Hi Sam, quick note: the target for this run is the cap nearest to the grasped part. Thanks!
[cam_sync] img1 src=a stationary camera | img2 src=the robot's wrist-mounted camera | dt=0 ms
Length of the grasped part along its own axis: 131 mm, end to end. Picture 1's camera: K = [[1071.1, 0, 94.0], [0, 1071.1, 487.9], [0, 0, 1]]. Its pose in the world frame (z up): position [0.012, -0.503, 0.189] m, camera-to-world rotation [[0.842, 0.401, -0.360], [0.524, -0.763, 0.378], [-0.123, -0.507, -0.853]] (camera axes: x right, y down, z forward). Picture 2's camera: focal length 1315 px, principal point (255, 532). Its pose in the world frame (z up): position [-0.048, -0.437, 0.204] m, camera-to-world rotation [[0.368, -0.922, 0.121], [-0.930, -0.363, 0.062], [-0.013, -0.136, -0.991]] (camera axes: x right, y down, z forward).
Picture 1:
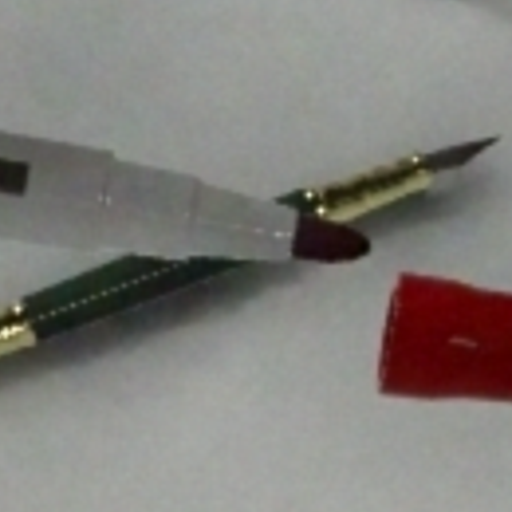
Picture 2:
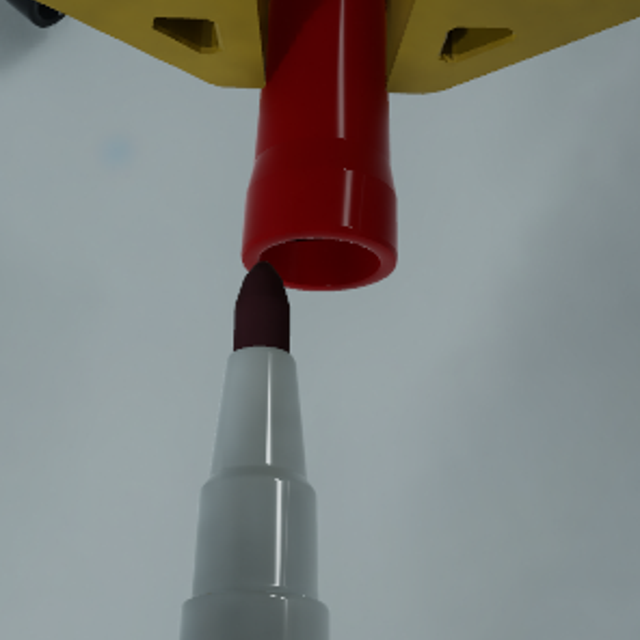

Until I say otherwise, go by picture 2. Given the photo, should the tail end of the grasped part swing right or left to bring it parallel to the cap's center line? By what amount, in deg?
1° left

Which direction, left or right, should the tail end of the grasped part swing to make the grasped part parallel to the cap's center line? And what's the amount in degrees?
1° left

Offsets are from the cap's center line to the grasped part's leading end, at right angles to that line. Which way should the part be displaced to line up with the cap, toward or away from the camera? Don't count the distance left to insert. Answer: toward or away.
away

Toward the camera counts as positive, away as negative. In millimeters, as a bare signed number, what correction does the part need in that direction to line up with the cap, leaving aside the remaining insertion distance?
-8.1

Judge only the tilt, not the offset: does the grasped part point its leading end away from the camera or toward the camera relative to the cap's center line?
Away
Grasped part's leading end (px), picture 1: (370, 248)
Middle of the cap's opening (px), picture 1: (387, 334)
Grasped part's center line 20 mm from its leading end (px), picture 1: (188, 218)
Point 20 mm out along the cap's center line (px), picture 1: (210, 311)
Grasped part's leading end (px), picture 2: (263, 263)
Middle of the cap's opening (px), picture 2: (319, 264)
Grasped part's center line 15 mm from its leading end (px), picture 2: (259, 434)
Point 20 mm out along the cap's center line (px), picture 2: (310, 483)
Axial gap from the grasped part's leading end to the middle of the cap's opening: 3.5 mm
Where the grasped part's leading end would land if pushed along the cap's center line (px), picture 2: (265, 224)
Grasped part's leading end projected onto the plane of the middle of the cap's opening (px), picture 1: (403, 252)

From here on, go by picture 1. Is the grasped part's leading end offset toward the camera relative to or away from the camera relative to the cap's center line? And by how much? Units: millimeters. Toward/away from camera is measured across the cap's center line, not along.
3.0 mm toward
